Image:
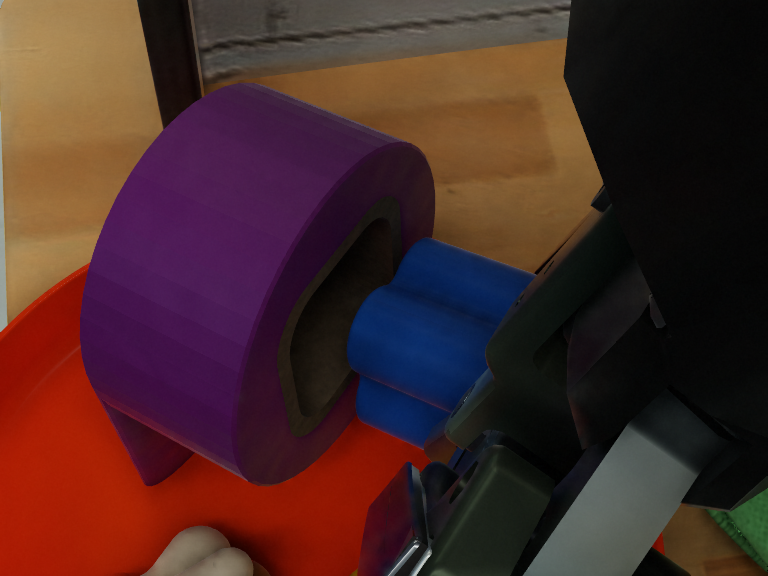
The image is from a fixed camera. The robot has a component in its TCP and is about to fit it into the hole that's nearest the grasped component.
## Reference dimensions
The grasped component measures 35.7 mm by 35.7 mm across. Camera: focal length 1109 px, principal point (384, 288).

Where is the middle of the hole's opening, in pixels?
(345, 318)

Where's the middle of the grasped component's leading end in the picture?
(396, 330)

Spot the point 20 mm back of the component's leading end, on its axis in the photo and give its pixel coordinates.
(477, 362)

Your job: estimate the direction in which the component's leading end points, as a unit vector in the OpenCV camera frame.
[-0.84, -0.32, 0.44]

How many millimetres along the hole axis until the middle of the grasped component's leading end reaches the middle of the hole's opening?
5.1 mm

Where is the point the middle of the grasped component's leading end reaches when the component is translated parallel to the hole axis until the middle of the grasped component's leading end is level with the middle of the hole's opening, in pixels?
(376, 321)

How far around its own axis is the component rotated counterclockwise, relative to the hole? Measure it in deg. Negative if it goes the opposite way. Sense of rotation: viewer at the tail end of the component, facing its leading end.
-6

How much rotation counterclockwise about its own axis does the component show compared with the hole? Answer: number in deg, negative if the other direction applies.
-6

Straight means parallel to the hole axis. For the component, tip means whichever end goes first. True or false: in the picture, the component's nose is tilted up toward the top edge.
False

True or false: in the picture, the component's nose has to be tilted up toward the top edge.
True

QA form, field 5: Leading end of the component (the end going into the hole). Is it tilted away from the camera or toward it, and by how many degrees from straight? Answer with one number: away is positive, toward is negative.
6°

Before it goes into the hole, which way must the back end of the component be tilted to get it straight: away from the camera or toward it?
The back end must be tilted 6° away from the camera.

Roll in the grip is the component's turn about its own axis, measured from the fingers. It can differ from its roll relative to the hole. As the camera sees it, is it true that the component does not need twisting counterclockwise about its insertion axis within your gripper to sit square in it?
No

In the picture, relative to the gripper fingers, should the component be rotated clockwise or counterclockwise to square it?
It should be rotated counterclockwise.

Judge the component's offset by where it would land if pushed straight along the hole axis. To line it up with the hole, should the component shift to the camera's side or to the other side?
the camera's side

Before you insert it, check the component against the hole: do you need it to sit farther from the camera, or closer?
Closer
